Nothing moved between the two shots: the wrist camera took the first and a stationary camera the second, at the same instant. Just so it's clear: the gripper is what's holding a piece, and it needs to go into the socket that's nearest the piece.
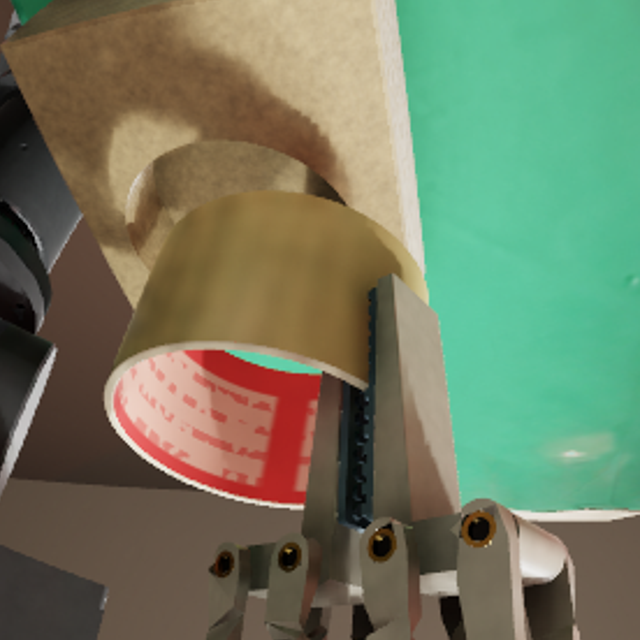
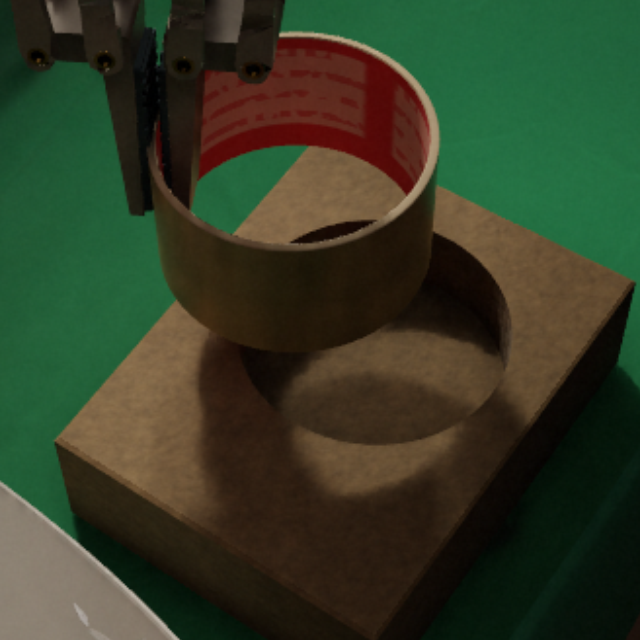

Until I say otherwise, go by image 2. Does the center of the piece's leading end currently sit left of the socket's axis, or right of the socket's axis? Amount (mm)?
left, 23.7 mm
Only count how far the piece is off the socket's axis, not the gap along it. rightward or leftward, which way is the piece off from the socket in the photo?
leftward
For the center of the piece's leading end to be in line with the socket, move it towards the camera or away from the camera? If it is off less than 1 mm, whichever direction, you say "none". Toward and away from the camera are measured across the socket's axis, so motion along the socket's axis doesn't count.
towards
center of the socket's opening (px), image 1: (239, 242)
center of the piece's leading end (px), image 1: (290, 297)
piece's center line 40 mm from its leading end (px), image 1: (264, 413)
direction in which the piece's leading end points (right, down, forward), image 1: [0.11, -0.78, 0.61]
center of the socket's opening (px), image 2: (372, 327)
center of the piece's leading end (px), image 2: (293, 242)
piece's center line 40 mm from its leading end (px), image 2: (291, 156)
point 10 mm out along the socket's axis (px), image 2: (373, 309)
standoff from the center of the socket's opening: 31.5 mm
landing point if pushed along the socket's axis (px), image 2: (295, 301)
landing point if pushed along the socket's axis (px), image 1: (307, 227)
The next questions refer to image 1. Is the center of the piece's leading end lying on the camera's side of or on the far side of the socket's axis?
camera's side
